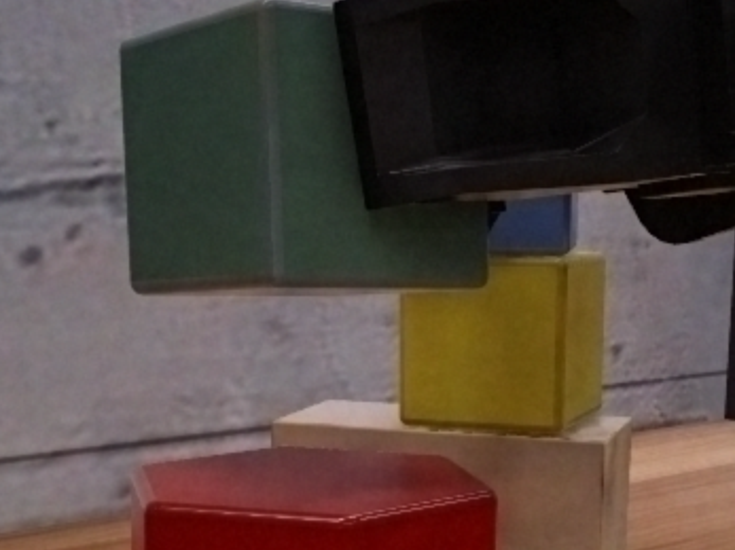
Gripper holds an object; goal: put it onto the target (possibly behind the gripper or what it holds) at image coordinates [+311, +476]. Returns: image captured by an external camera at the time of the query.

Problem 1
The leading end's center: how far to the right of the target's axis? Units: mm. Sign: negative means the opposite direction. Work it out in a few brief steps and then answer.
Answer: Leading end at [307, 292], target at [311, 476]
Gap along the axis ≈ 19.8 mm
Pushed straight on, it lands at [308, 467]
Its miss has a component of 3.7 px to the left
Scale that way ≈ 8.92 px/mm
Offset = 3.7 / 8.92 = 0.4 mm
Answer: -0.4
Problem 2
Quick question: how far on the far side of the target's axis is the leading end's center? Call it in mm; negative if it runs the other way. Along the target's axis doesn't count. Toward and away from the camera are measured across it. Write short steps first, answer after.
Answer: Leading end at [307, 292], target at [311, 476]
Gap along the axis ≈ 19.8 mm
Pushed straight on, it lands at [308, 467]
Its miss has a component of 9.1 px further from the camera
Scale that way ≈ 1.65 px/mm
Offset = 9.1 / 1.65 = 5.5 mm
Answer: 5.5
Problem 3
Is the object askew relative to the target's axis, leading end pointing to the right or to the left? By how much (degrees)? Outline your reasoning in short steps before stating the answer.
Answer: Leading end at [307, 292]
20 mm back along its center line: [303, 108]
If it were straight, that would be at [307, 107]
The difference has a component of 4.4 px to the left
At about 9.2 px/mm, that's 4.4 / 9.2 = 0.5 mm
Its upper end leans asin(0.5 / 20) = 1° that way, so its leading end points to the right
Answer: 1° right
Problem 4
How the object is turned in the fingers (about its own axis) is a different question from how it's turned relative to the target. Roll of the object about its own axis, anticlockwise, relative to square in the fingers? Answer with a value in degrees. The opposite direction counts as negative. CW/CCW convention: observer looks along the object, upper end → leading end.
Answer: 0
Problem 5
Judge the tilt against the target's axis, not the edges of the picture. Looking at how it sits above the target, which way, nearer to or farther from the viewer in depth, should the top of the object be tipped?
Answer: Toward the viewer
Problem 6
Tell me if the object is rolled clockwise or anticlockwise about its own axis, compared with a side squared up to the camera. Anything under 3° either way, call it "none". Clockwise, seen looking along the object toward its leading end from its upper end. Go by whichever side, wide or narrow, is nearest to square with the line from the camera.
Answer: anticlockwise
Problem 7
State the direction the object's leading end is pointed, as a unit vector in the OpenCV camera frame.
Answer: [0.01, 0.99, 0.13]
